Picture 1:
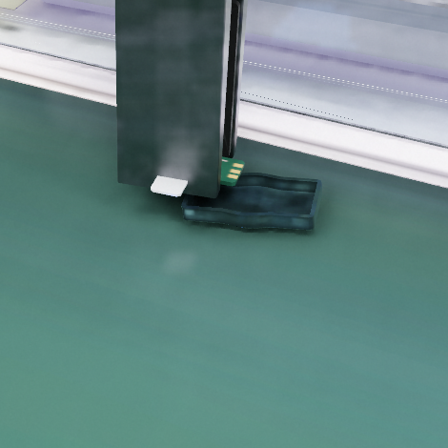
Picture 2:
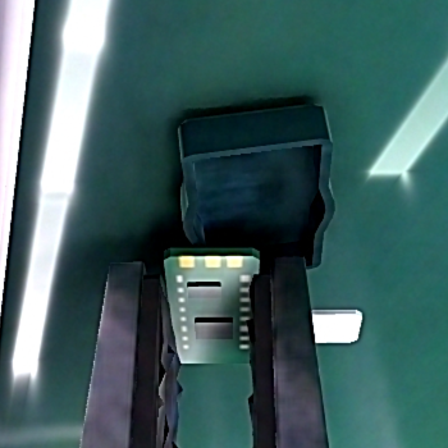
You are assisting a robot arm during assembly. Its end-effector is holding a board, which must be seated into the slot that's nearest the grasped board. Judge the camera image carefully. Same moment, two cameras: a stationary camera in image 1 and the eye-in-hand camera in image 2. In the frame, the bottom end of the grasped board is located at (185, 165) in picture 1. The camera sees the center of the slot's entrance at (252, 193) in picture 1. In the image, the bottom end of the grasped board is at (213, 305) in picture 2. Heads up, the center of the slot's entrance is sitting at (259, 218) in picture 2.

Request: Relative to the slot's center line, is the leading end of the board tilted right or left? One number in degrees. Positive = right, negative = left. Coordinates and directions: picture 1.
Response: -9

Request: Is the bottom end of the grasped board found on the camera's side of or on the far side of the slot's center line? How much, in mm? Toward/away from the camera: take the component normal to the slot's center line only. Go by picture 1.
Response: 11.3 mm to the far side

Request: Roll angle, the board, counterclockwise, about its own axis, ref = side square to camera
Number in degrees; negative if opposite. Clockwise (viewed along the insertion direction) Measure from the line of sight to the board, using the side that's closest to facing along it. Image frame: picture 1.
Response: -15

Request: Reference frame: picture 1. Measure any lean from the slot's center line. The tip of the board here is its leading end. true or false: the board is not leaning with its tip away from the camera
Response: true

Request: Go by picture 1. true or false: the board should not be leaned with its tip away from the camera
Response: false
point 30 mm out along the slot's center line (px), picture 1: (243, 93)
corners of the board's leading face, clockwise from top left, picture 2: (163, 247), (259, 247), (255, 354), (175, 355)
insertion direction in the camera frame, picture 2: [-0.13, -0.79, 0.59]
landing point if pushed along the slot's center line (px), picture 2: (211, 287)
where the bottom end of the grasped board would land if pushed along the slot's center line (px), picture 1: (186, 172)
